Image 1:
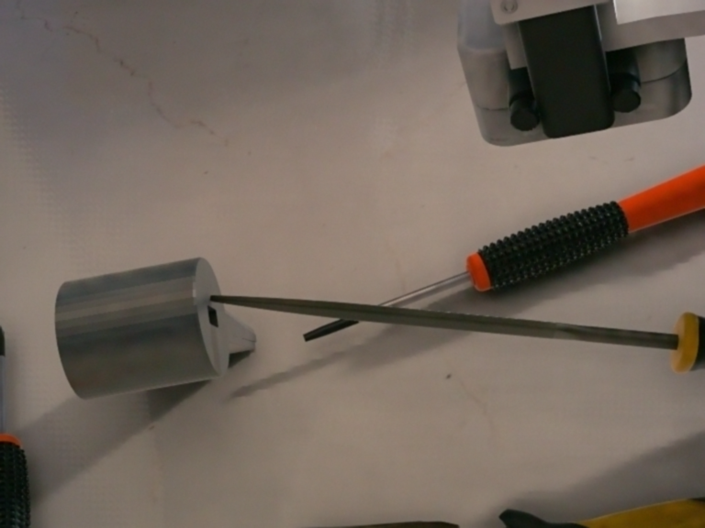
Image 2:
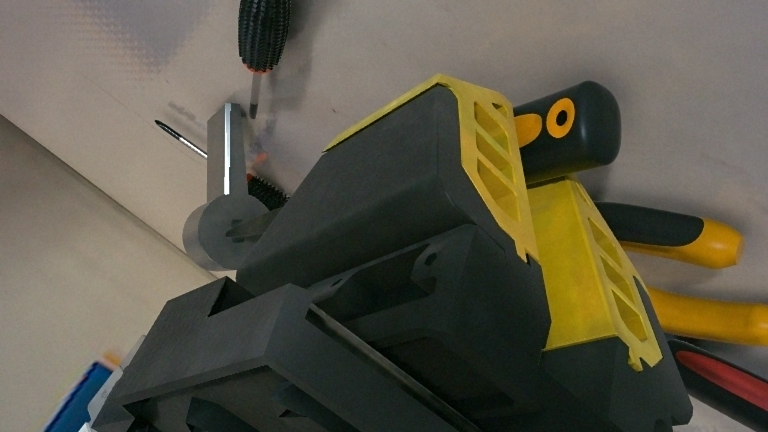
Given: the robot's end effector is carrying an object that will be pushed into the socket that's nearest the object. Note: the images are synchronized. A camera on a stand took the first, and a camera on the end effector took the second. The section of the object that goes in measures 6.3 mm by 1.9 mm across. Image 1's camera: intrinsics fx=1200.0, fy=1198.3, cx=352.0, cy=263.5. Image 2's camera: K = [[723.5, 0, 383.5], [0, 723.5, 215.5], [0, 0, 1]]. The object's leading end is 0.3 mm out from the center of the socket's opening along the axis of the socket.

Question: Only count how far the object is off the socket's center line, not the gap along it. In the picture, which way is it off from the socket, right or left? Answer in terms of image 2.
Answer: left
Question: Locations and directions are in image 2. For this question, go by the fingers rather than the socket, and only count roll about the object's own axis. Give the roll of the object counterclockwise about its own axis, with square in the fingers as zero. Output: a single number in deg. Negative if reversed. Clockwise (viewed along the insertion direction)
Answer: 24
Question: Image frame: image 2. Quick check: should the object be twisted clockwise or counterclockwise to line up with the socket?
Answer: counterclockwise
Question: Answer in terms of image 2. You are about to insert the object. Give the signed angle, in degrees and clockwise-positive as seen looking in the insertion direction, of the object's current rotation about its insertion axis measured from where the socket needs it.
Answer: +13°
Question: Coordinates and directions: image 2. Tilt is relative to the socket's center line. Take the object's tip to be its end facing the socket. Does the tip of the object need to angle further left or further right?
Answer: Further right
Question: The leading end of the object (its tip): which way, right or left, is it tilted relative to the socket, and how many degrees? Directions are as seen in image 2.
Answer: Left, 15°
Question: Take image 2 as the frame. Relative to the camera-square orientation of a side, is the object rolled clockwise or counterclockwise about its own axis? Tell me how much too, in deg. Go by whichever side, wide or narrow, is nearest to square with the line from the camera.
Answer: 28 degrees clockwise
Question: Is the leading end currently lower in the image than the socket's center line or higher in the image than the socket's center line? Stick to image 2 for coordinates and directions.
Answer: Lower
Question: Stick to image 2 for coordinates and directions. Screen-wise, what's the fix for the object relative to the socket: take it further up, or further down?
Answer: Take it further up on the screen.
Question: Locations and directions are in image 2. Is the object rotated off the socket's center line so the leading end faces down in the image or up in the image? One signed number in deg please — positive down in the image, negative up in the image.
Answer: 5
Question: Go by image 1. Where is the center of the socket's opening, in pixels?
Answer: [212, 316]
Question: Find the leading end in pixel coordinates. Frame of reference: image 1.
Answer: [210, 298]
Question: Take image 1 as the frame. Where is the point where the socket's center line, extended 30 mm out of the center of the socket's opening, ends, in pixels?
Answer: [329, 295]
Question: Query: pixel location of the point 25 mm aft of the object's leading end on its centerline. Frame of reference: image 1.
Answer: [309, 307]
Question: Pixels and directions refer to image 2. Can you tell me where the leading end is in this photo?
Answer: [226, 234]
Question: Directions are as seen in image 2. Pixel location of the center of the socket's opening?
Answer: [237, 231]
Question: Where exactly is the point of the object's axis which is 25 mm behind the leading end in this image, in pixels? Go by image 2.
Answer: [259, 225]
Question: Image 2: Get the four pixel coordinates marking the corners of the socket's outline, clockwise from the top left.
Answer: [231, 219], [243, 219], [244, 242], [232, 242]
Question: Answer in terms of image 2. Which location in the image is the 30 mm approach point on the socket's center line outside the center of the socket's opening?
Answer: [258, 225]
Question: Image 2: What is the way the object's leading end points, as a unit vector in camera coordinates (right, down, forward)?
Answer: [-0.64, 0.16, 0.75]
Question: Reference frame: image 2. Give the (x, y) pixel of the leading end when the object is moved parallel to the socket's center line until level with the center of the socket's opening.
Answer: [226, 234]
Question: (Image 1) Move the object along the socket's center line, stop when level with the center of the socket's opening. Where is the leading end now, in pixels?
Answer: [209, 298]
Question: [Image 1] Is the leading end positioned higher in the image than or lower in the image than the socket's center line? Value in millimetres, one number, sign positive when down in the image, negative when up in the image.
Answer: -5
